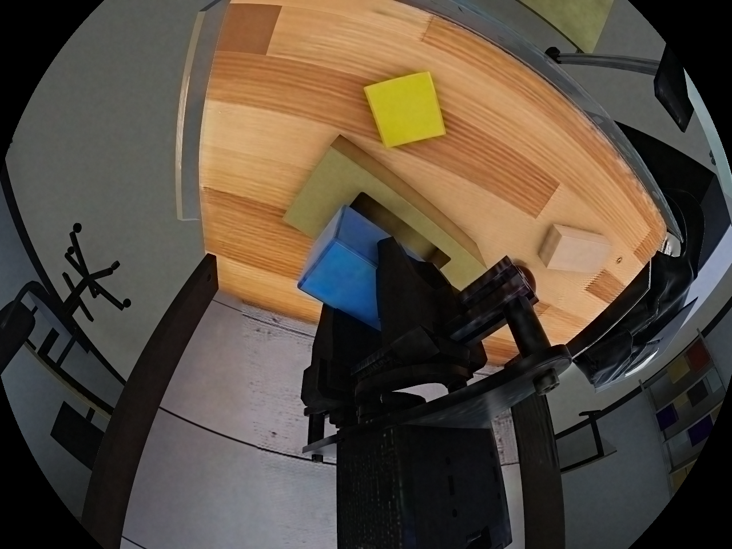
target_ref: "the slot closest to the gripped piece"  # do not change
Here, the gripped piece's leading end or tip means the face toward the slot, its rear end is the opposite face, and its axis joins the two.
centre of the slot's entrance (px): (392, 246)
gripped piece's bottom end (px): (380, 261)
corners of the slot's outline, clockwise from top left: (361, 190), (452, 259), (414, 289), (327, 233)
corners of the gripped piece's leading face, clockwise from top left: (344, 202), (445, 275), (406, 306), (310, 246)
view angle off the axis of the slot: 35°
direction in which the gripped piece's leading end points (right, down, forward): [0.06, -0.63, 0.77]
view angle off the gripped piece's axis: 36°
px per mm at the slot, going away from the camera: 1.5
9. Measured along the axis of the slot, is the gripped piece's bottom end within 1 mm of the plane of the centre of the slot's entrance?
no
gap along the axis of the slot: 19.8 mm
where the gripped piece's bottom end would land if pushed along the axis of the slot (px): (381, 238)
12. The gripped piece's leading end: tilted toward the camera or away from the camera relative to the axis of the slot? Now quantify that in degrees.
away, 2°
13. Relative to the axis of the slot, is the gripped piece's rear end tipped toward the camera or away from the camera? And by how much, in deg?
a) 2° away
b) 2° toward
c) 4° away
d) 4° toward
b
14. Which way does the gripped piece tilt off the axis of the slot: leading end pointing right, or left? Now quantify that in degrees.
left, 1°
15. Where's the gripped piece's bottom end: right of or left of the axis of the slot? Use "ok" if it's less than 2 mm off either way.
left
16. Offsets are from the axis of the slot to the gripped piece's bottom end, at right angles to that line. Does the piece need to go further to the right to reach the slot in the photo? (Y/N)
Y
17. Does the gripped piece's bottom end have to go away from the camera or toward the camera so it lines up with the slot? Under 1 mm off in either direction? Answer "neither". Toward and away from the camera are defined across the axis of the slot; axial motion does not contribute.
away
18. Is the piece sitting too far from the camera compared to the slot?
No
